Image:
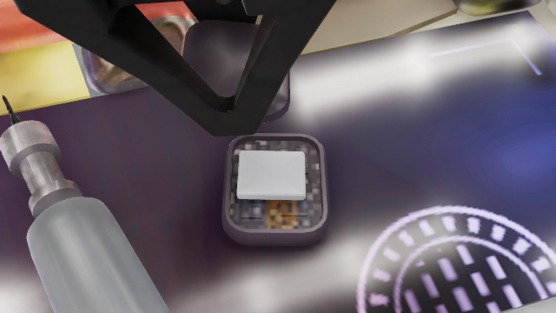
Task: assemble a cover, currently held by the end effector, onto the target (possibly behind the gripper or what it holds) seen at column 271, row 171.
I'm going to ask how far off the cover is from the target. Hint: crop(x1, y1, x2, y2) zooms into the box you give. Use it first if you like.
crop(110, 0, 400, 290)
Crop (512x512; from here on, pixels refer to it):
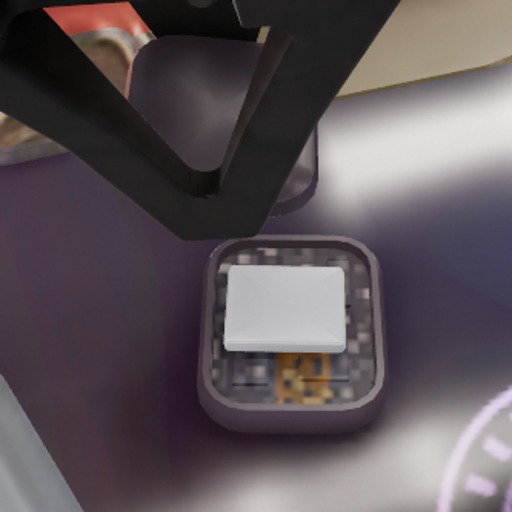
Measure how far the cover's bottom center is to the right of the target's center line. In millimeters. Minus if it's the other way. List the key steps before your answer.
Bottom at [220, 126], target at [285, 302]
Gap along the axis ≈ 33.6 mm
Pushed straight on, it lands at [226, 240]
Its miss has a component of 58.0 px to the left
Scale that way ≈ 4.87 px/mm
Offset = 58.0 / 4.87 = 11.9 mm
Final answer: -11.9
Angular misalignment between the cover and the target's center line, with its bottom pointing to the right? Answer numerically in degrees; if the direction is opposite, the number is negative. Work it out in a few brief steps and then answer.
Bottom at [220, 126]
10 mm back along its center line: [224, 86]
If it were straight, that would be at [218, 86]
The difference has a component of 6.2 px to the right
At about 5.69 px/mm, that's 6.2 / 5.69 = 1.1 mm
Its back end leans asin(1.1 / 10) = 6° that way, so its bottom points to the left
Final answer: -6
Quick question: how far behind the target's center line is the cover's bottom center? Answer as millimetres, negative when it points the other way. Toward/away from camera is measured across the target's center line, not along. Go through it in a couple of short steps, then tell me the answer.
Bottom at [220, 126], target at [285, 302]
Gap along the axis ≈ 33.6 mm
Pushed straight on, it lands at [226, 240]
Its miss has a component of 63.3 px away from the viewer
Scale that way ≈ 3.87 px/mm
Offset = 63.3 / 3.87 = 16.4 mm
Final answer: 16.4
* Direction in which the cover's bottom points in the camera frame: [-0.13, 0.59, 0.80]
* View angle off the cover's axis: 45 deg
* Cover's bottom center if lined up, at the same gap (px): [288, 192]
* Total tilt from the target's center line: 6 deg
